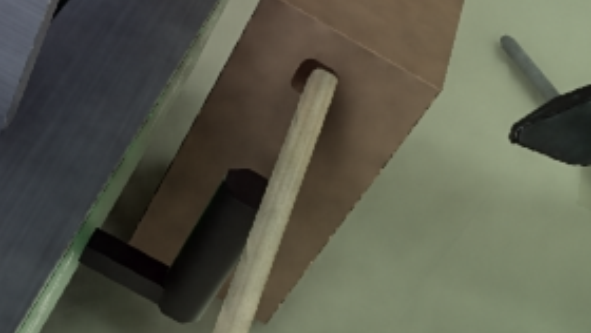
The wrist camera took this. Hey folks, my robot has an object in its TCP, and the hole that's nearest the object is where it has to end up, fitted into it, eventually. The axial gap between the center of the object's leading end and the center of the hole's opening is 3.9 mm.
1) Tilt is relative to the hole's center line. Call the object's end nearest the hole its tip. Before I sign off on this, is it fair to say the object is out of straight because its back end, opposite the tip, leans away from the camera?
Yes
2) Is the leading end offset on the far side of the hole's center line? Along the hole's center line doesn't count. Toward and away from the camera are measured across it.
no
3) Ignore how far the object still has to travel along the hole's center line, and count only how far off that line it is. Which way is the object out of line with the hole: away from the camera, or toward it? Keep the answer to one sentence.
It is out of line toward the camera.
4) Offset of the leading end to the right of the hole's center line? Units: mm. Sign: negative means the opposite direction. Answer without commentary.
2.1
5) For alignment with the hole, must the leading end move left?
yes
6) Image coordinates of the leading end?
[322, 79]
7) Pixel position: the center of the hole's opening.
[314, 80]
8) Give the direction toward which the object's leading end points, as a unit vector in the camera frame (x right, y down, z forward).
[0.32, -0.76, 0.56]
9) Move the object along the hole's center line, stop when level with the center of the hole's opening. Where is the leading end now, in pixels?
[325, 73]
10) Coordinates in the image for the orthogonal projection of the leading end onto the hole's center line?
[311, 87]
